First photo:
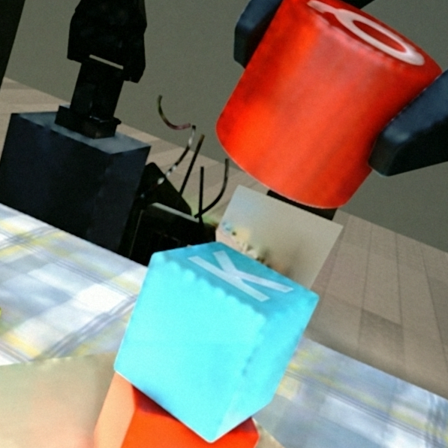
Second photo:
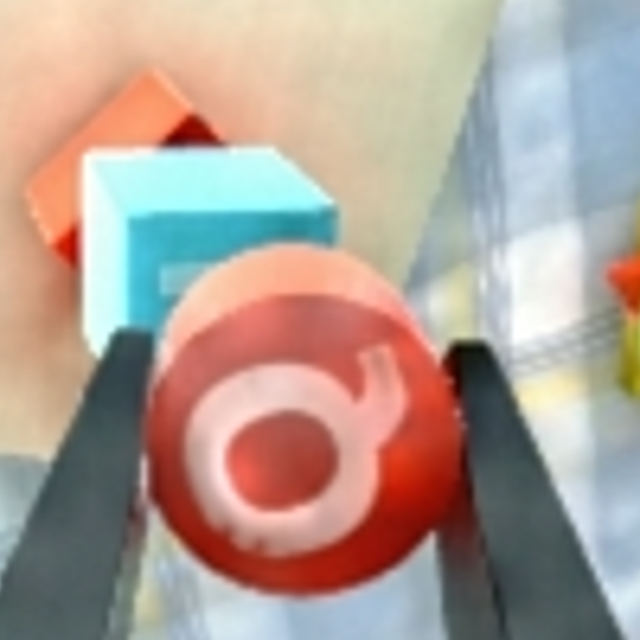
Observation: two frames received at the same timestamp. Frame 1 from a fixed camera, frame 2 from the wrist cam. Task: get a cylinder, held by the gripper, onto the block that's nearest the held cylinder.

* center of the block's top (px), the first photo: (239, 274)
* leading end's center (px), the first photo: (282, 160)
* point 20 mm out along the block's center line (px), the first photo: (273, 190)
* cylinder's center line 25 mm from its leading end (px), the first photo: (356, 47)
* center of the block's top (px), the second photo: (231, 315)
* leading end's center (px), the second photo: (290, 375)
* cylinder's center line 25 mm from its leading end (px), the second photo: (302, 442)
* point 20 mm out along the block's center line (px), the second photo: (275, 375)
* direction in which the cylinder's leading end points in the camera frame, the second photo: [-0.07, -0.26, 0.96]
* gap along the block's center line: 26.9 mm
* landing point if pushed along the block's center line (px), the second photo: (229, 293)
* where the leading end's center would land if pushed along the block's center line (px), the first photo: (234, 277)
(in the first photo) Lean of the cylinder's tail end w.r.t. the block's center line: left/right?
right
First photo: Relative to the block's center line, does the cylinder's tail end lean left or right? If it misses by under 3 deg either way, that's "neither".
right
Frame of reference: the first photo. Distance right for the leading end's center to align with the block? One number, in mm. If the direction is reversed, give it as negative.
+0.8
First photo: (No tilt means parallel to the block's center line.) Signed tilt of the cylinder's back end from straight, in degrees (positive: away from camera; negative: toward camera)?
-14°
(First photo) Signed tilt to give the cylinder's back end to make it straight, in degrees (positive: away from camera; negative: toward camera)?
+14°
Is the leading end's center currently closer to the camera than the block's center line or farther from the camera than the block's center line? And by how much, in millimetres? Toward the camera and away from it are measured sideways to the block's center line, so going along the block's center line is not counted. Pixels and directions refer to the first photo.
closer, 3.0 mm
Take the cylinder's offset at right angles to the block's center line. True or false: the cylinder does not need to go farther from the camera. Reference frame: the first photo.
False
